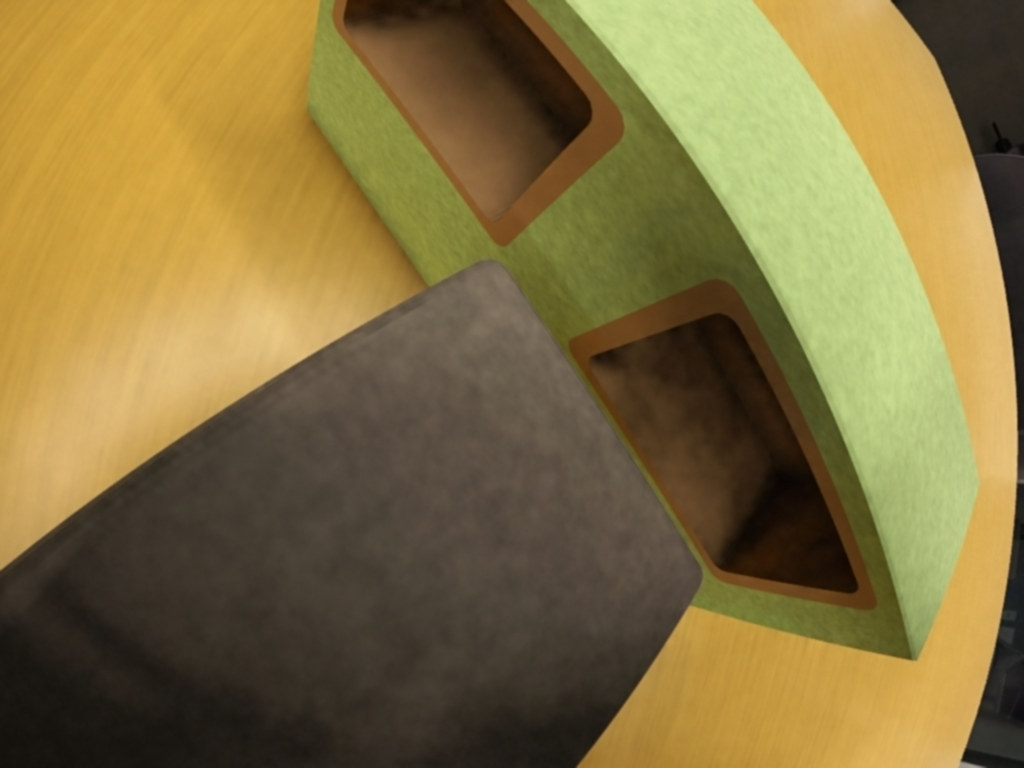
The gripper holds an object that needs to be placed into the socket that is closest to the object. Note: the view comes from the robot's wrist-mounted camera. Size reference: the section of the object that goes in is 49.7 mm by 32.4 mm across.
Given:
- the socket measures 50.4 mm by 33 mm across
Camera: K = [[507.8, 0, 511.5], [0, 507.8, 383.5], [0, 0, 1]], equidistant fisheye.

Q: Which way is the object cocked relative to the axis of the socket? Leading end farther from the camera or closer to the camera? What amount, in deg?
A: Farther, 12 degrees
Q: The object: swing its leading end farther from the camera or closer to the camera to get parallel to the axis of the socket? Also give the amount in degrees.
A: Closer, 12 degrees
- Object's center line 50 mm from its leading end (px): (252, 712)
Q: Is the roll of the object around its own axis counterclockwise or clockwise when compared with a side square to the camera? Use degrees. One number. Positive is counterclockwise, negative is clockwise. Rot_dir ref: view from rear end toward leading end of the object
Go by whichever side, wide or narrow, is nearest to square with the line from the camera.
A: -17
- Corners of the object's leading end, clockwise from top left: (399, 340), (503, 246), (713, 574), (564, 571)
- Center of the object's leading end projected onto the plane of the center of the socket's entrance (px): (625, 375)
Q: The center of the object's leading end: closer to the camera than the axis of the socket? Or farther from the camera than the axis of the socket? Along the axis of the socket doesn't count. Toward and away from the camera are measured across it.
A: Closer
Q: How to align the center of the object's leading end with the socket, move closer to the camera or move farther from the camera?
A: Farther
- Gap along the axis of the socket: 18 mm
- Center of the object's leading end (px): (542, 449)
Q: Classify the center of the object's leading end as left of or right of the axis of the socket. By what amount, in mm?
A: Left, 22 mm
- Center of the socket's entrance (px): (726, 476)
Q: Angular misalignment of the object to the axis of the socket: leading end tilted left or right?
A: Left
